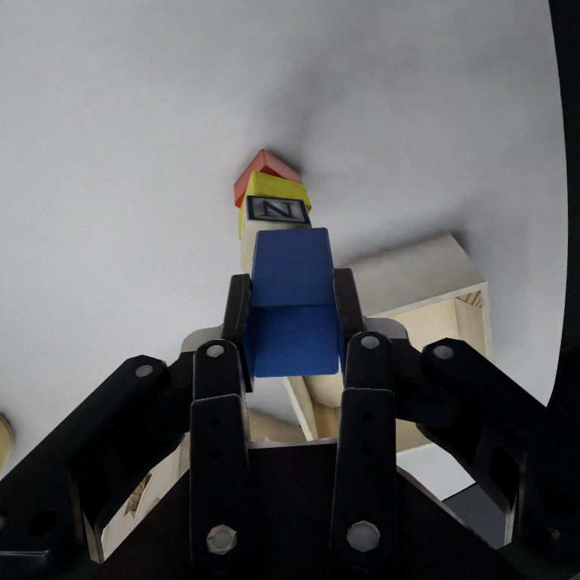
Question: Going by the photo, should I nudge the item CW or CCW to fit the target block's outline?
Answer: Nudge it 11° CW.

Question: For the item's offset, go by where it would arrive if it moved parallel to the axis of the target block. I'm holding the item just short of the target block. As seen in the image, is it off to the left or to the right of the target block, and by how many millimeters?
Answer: To the right, 6.6 mm

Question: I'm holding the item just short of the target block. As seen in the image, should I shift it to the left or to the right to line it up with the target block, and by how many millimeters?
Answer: To the left, 6.6 mm

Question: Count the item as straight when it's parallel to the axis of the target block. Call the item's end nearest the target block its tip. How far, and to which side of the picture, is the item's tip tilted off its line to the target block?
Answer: 6° to the right

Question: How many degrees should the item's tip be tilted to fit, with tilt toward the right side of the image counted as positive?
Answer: -6°

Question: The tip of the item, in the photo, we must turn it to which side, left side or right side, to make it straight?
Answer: left

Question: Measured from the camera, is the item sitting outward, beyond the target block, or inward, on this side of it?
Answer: Inward

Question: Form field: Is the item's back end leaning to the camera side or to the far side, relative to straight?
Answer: The back end leans 3° to the camera side.

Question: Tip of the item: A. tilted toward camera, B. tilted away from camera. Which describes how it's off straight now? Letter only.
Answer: B

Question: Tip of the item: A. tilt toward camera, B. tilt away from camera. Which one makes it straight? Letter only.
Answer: A
